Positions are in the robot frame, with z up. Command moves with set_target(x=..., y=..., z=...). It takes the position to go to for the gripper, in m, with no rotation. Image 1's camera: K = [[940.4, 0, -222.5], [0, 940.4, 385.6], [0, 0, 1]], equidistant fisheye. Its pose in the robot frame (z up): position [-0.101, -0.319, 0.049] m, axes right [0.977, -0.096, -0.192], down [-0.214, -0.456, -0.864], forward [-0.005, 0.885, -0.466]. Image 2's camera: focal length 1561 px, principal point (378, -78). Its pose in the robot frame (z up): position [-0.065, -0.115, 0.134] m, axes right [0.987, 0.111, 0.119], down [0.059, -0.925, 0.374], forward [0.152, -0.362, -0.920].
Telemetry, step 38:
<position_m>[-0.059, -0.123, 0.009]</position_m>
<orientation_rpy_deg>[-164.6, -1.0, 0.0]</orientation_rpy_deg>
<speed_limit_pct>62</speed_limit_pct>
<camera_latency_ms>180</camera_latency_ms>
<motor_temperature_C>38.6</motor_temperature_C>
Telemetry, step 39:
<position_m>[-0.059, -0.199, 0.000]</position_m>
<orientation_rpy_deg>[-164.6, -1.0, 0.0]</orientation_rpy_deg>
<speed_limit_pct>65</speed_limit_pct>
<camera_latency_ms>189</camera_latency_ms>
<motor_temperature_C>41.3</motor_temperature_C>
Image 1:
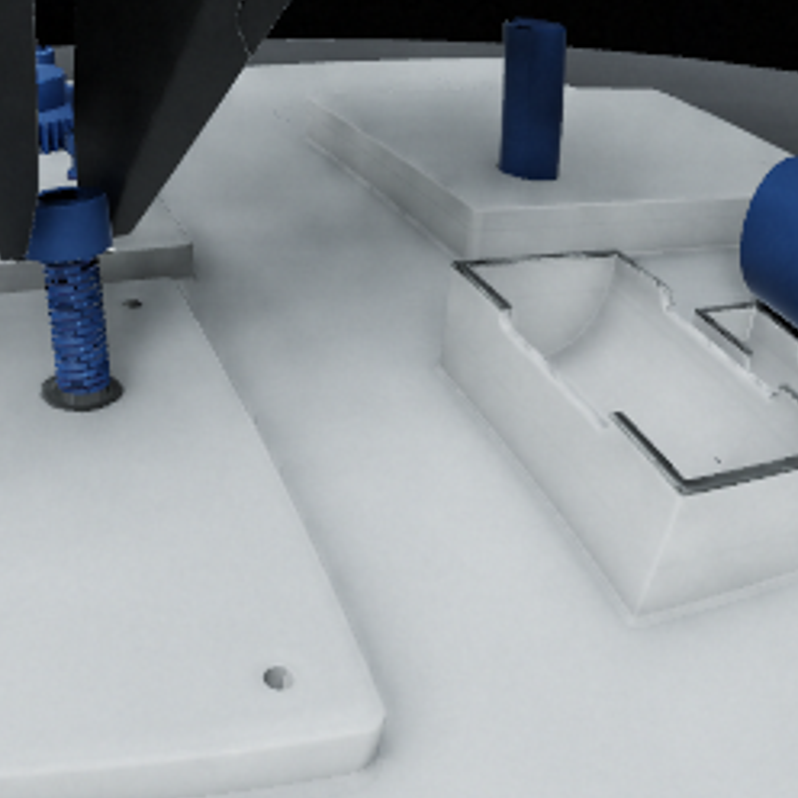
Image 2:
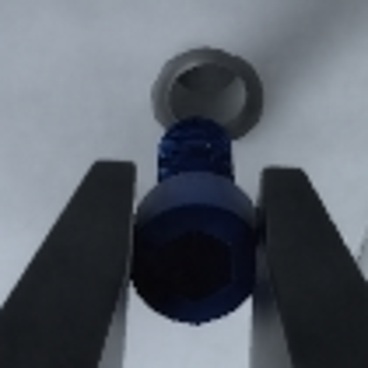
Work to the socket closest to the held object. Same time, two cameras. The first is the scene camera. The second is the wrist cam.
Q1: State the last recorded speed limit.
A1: 65%

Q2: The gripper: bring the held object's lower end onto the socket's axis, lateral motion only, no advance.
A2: set_target(x=-0.058, y=-0.195, z=0.000)

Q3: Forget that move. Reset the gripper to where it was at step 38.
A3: set_target(x=-0.059, y=-0.123, z=0.009)
